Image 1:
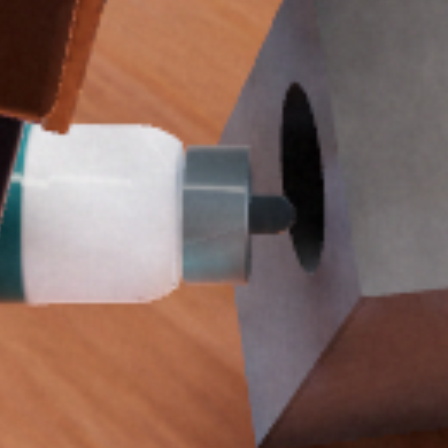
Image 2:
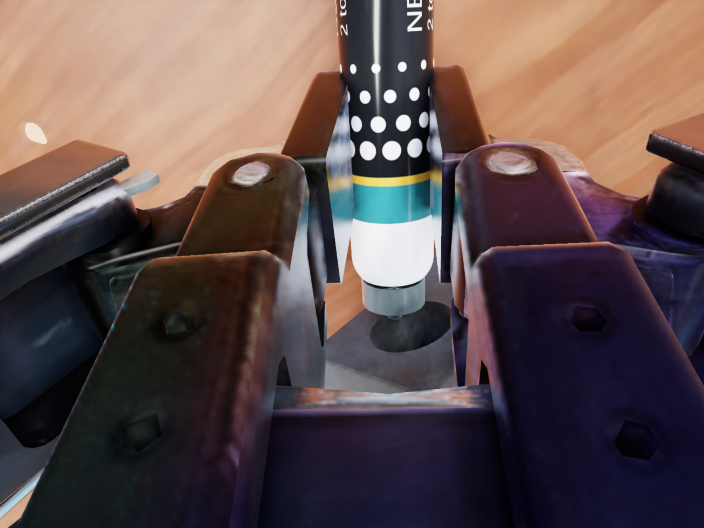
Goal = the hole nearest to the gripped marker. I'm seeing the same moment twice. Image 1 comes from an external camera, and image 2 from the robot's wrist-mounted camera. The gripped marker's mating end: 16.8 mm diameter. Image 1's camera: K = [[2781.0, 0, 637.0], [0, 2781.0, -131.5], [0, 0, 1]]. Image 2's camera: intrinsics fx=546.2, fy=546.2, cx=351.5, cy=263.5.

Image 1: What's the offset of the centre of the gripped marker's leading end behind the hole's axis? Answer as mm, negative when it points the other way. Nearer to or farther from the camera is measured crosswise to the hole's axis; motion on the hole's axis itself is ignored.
-1.7
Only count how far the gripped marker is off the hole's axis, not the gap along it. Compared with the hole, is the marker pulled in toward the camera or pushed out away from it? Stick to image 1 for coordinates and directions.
Pulled in
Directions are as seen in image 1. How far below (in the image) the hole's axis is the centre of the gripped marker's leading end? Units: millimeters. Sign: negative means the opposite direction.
+3.4
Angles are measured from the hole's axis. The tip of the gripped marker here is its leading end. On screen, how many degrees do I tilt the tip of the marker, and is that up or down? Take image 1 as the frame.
6°, up
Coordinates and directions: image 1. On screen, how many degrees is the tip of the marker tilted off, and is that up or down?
6°, down
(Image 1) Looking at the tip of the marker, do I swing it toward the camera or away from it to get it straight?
Away
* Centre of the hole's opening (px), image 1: (301, 177)
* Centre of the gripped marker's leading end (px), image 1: (294, 214)
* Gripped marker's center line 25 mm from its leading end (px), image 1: (25, 213)
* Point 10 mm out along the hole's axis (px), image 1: (197, 188)
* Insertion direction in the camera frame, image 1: [0.94, -0.06, 0.34]
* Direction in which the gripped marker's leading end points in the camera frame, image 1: [1.00, 0.01, 0.08]
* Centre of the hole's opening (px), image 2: (411, 325)
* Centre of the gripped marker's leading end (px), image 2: (394, 318)
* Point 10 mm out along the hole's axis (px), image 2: (397, 284)
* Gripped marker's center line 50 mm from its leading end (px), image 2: (386, 70)
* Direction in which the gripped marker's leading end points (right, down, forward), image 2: [0.06, 0.92, 0.39]
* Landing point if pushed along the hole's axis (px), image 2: (396, 324)
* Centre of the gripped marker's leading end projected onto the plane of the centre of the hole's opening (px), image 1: (308, 213)
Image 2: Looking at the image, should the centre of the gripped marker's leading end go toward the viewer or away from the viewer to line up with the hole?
Toward
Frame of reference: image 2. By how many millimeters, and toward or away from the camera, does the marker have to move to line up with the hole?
2.5 mm toward the camera.
